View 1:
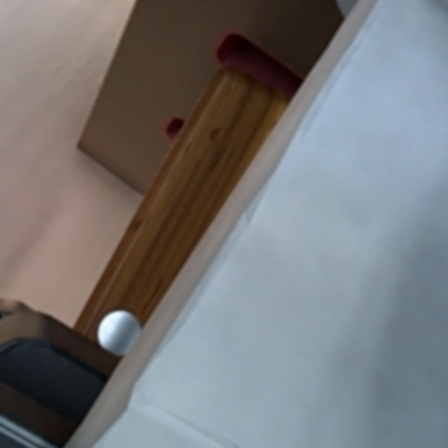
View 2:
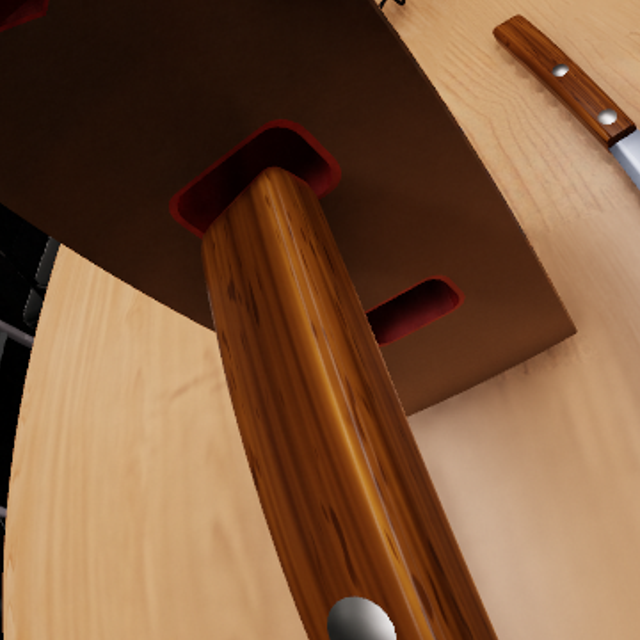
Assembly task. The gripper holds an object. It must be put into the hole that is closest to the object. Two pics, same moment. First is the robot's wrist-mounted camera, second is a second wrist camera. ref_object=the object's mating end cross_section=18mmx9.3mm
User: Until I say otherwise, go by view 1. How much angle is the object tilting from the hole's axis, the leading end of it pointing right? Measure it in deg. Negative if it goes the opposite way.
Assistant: -6
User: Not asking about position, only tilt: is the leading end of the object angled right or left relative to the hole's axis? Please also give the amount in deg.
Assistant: Left, 6 deg
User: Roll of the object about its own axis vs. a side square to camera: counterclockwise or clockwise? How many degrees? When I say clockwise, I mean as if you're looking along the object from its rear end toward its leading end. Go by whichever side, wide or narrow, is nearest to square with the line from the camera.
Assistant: Counterclockwise, 2 deg
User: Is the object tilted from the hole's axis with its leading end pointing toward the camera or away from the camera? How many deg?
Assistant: Toward, 7 deg
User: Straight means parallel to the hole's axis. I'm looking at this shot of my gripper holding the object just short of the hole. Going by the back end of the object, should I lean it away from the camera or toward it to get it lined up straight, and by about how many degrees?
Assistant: Toward the camera, 7°
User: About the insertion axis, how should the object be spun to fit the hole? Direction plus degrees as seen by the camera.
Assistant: CW 7°
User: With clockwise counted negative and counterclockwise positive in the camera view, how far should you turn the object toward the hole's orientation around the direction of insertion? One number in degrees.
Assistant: -7°
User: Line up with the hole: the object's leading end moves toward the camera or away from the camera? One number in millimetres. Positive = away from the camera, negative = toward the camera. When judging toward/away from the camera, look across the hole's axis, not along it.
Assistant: 0.3
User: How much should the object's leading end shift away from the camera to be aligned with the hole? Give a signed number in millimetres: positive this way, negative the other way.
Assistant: 0.3
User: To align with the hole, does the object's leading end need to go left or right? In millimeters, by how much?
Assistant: Right, 0.3 mm
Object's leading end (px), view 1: (261, 83)
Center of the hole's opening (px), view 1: (267, 77)
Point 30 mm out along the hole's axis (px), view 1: (187, 190)
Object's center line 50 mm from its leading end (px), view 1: (135, 307)
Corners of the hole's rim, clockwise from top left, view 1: (231, 27), (326, 97), (300, 123), (211, 58)
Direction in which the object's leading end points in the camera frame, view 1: [0.46, -0.80, 0.38]
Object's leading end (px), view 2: (251, 202)
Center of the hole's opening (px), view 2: (253, 192)
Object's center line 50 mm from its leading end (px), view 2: (369, 568)
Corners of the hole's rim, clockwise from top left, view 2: (166, 206), (282, 117), (343, 178), (232, 253)
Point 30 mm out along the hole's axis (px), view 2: (265, 376)
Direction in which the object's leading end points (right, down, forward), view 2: [-0.33, -0.68, 0.65]
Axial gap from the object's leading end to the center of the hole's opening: 2.1 mm
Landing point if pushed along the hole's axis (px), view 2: (250, 192)
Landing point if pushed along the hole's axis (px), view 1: (266, 75)
